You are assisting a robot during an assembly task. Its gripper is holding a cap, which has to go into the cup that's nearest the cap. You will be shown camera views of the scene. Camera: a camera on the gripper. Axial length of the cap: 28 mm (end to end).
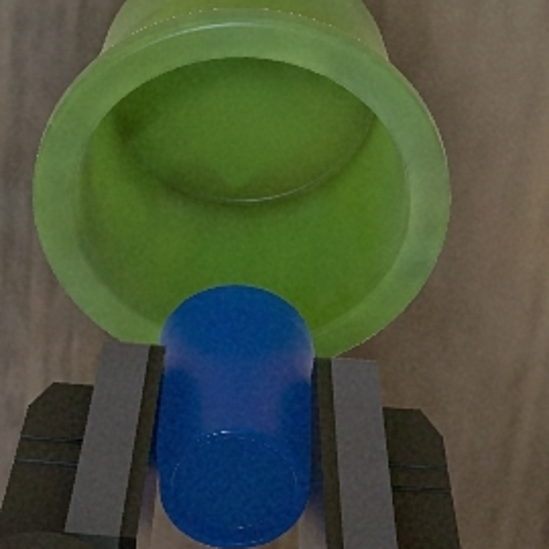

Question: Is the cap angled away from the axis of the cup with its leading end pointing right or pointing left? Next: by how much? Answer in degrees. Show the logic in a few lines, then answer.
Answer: Leading end at (235, 351)
20 mm back along its center line: (234, 448)
If it were straight, that would be at (232, 460)
The difference has a component of 1.3 px right
At about 9.22 px/mm, that's 1.3 / 9.22 = 0.1 mm
Its tail end leans asin(0.1 / 20) = 0° that way
Answer: 0 degrees
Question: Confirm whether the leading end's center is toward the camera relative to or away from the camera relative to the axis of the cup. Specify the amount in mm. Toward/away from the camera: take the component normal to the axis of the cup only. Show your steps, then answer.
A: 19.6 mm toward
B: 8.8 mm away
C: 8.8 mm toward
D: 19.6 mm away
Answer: Leading end at (235, 351), cup at (241, 210)
Gap along the axis ≈ 17.3 mm
Pushed straight in, it lands at (237, 269)
Its miss has a component of 58.9 px away from the camera
Scale that way ≈ 6.71 px/mm
Offset = 58.9 / 6.71 = 8.8 mm
Answer: B
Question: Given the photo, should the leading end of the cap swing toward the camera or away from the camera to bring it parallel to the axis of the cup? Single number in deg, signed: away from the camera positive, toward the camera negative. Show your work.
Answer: Leading end at (235, 351)
20 mm back along its center line: (234, 448)
If it were straight, that would be at (232, 460)
The difference has a component of 11.6 px toward the camera
At about 7.1 px/mm, that's 11.6 / 7.1 = 1.6 mm
Its tail end leans asin(1.6 / 20) = 5° that way, so its leading end points away from the camera
Answer: -5
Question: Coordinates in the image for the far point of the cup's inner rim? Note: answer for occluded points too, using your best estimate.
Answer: (238, 346)
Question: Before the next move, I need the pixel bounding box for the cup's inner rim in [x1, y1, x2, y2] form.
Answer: [72, 58, 410, 346]
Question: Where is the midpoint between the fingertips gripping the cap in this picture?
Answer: (233, 456)
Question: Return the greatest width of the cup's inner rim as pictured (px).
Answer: 338 px
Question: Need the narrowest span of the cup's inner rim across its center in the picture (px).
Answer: 286 px
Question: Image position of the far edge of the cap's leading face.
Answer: (234, 416)
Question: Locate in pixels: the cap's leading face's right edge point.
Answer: (313, 352)
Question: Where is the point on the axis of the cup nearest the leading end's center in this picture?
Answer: (239, 290)
